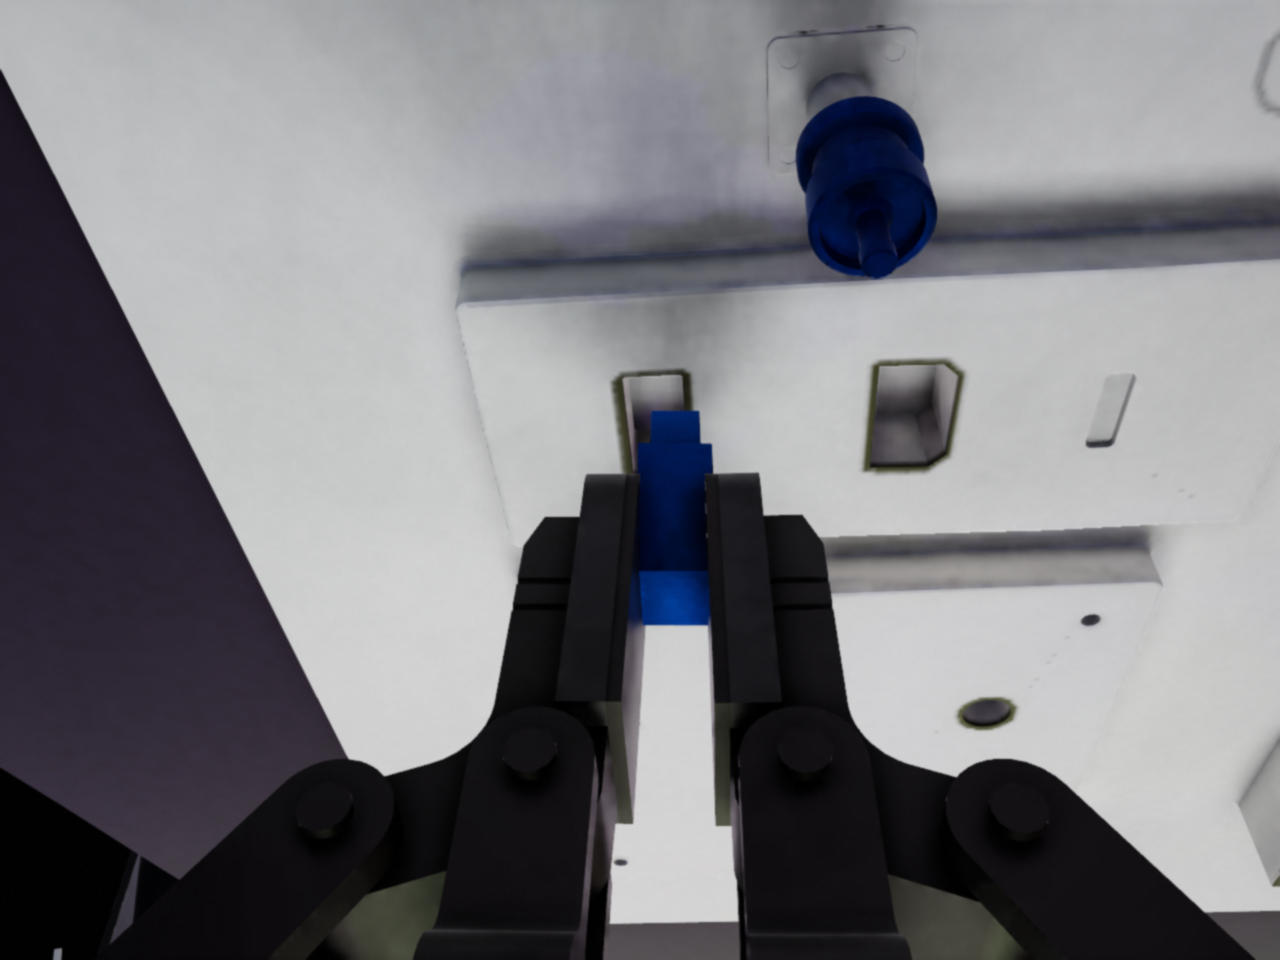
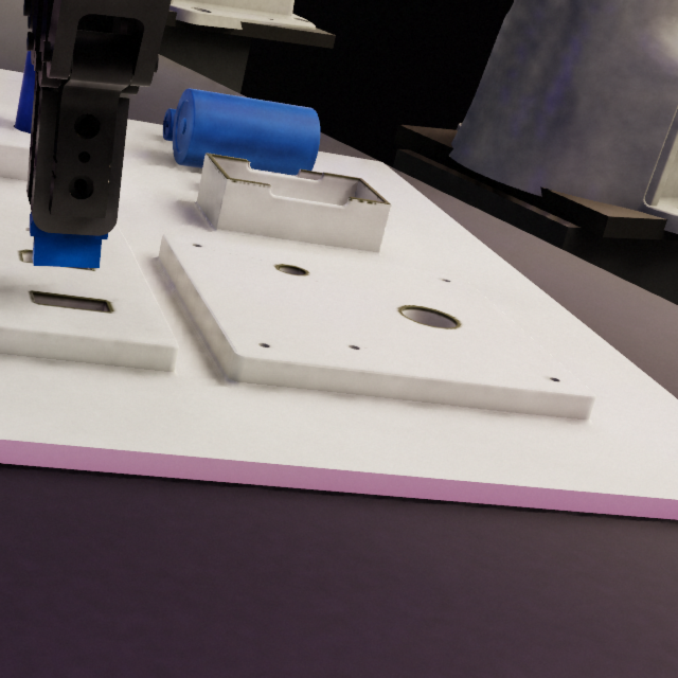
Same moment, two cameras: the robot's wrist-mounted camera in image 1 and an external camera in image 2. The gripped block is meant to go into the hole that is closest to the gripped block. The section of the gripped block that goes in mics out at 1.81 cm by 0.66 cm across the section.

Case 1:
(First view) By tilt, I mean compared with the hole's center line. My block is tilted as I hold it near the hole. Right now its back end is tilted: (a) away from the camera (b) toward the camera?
b
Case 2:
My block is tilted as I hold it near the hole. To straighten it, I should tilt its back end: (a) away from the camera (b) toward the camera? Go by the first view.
a
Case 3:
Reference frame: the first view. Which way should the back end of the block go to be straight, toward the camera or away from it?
Away from the camera, by 6°.
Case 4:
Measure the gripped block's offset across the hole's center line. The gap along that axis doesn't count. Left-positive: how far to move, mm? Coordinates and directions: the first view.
3.0 mm
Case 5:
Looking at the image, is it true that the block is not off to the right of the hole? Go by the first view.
No
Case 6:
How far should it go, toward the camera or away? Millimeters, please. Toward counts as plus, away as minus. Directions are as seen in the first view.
-3.0 mm
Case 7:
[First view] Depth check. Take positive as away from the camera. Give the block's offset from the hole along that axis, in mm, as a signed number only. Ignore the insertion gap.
-3.0
